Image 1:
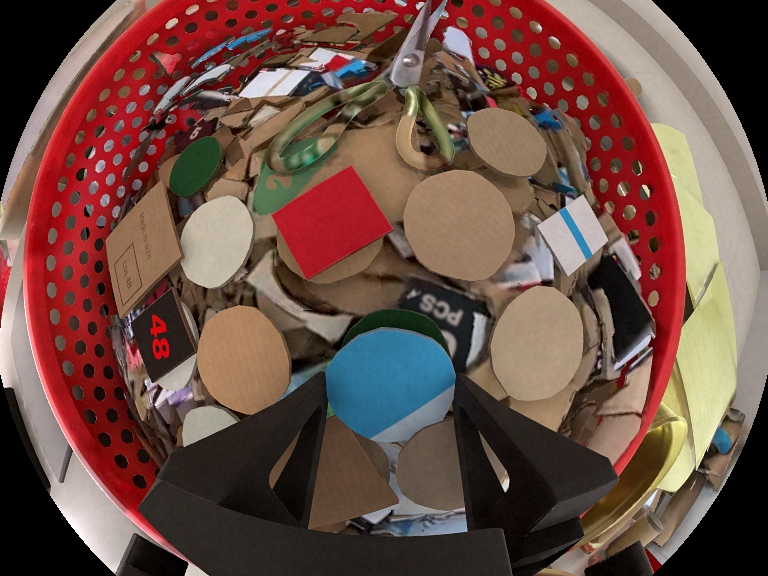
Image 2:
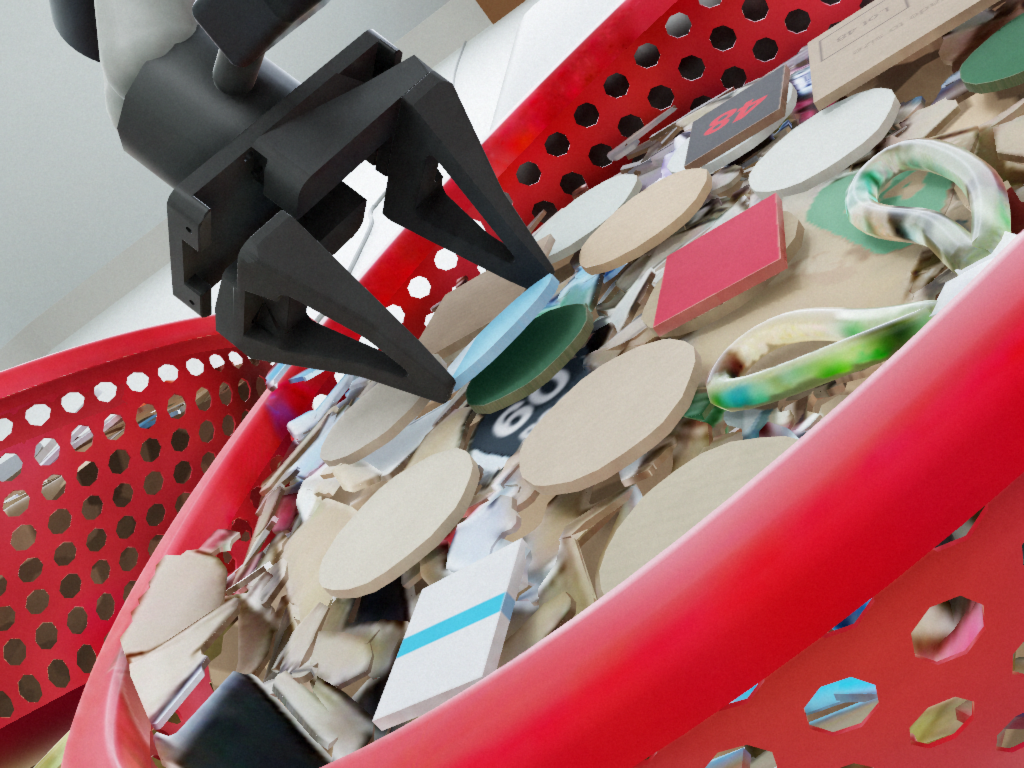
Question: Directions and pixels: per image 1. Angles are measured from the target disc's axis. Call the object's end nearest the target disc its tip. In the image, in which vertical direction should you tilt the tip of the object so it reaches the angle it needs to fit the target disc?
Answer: Down
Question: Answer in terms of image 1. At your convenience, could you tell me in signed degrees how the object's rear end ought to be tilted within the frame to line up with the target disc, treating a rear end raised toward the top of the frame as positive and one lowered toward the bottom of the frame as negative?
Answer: +11°
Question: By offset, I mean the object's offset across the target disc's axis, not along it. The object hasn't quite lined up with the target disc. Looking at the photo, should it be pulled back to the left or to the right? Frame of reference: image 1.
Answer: It should be pulled back to the right.
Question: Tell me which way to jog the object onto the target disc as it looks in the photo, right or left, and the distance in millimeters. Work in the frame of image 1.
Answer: Right, 2.4 millimeters
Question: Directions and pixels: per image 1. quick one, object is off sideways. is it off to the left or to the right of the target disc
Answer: to the left
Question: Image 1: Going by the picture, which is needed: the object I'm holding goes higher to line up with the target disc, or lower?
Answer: higher
